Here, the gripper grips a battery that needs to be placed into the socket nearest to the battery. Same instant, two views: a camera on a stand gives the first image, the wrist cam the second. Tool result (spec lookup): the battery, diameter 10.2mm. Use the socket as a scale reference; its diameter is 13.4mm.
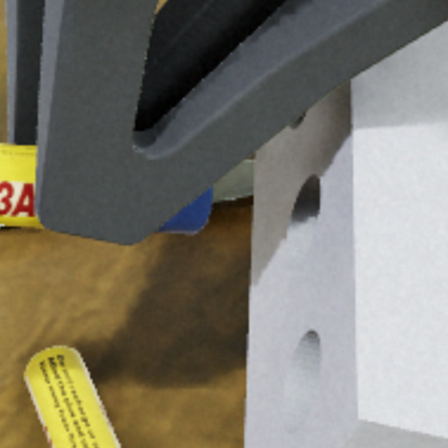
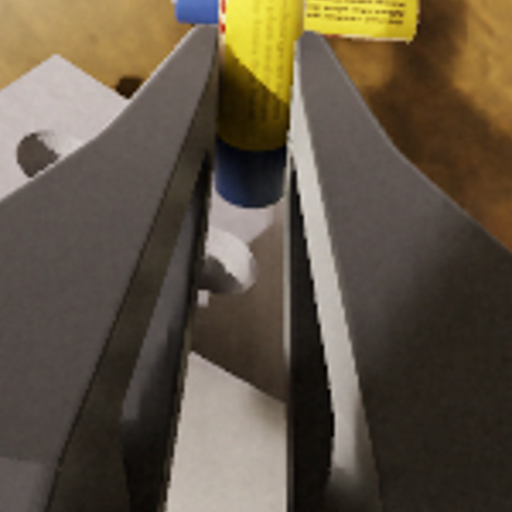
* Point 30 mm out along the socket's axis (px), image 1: (91, 168)
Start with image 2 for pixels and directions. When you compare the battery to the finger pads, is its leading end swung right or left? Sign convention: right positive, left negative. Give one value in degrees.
0.1
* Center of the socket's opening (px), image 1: (302, 221)
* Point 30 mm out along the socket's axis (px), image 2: (297, 106)
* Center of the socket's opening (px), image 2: (212, 259)
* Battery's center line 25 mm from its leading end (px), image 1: (28, 186)
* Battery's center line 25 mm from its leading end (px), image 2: (260, 34)
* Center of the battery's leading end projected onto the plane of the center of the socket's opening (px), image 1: (302, 221)
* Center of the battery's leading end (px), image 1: (202, 196)
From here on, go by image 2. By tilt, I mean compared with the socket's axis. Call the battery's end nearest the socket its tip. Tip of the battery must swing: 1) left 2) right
1
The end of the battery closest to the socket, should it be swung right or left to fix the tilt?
It should be swung left.
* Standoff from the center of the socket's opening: 14 mm
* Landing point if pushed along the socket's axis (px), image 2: (213, 258)
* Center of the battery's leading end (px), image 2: (251, 191)
